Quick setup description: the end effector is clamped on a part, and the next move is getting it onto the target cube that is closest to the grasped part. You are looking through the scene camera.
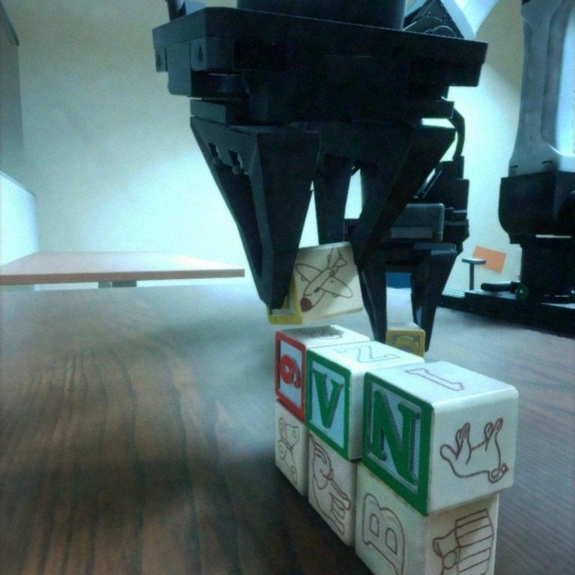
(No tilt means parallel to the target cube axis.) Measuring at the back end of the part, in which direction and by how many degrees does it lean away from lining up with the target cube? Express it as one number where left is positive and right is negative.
+10°

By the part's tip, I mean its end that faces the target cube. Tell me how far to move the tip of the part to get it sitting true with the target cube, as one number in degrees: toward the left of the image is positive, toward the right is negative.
10°

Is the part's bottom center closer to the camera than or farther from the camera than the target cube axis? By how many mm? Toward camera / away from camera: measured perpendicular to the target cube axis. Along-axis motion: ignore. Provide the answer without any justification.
Farther, 5.5 mm

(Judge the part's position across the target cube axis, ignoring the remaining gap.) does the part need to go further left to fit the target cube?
no

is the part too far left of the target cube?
yes

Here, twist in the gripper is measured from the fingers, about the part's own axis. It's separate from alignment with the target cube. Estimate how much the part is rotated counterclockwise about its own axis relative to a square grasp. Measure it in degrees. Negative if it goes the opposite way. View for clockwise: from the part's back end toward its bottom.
1

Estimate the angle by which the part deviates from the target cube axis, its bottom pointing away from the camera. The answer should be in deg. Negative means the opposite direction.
-6

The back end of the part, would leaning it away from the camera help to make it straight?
No

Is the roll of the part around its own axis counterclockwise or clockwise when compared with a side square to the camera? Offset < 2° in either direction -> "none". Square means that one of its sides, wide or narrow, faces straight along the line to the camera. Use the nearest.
Counterclockwise

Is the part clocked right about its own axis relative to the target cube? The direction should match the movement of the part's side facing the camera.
Yes

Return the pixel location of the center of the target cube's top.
(321, 333)

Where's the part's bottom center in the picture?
(315, 318)

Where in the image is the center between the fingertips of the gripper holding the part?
(305, 298)

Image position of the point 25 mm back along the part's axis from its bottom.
(305, 261)

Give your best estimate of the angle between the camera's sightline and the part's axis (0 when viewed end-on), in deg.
85°

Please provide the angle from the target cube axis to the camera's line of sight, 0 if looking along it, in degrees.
77°

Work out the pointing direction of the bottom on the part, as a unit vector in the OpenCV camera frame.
[0.16, 0.99, 0.01]

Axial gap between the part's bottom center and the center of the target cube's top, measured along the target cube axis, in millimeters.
5.2 mm

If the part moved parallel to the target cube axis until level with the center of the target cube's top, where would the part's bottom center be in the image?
(314, 330)
